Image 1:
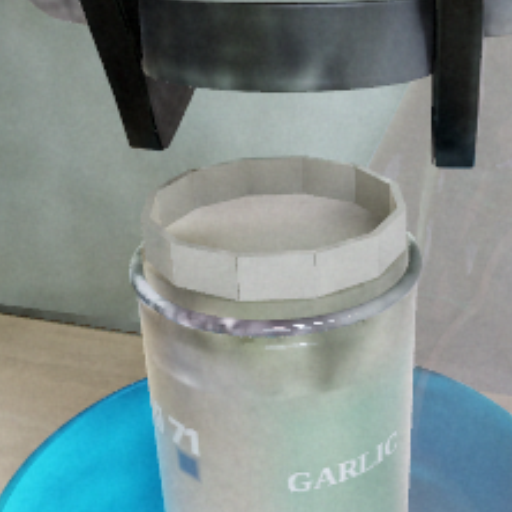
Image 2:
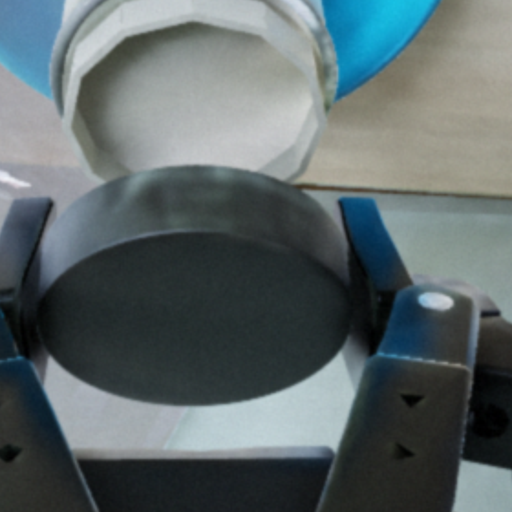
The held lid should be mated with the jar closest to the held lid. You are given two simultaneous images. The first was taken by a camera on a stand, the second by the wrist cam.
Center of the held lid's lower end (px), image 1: (292, 64)
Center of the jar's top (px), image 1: (274, 199)
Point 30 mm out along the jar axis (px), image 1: (266, 13)
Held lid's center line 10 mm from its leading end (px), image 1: (291, 3)
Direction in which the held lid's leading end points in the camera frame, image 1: [0.00, 0.92, 0.39]
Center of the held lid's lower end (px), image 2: (194, 268)
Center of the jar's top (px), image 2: (194, 126)
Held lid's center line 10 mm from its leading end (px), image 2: (195, 318)
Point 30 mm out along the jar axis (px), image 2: (196, 260)
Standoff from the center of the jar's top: 18.9 mm
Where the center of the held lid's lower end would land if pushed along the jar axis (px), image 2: (193, 188)
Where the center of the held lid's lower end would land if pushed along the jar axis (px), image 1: (296, 170)
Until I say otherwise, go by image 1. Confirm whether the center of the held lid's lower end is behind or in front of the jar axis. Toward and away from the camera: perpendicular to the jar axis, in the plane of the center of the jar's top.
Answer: Behind
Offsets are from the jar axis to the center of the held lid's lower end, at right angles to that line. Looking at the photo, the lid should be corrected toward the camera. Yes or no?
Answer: Yes
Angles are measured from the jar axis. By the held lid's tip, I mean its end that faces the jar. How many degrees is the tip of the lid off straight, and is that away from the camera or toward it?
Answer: 4°, toward the camera
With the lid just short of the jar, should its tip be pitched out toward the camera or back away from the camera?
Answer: Back away from the camera
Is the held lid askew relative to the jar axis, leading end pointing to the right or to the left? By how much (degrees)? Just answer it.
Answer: 1° left
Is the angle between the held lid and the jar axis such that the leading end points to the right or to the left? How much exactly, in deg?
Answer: 1° left
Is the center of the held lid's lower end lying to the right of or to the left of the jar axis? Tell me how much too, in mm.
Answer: 3.9 mm right
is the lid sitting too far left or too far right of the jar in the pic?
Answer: too far right
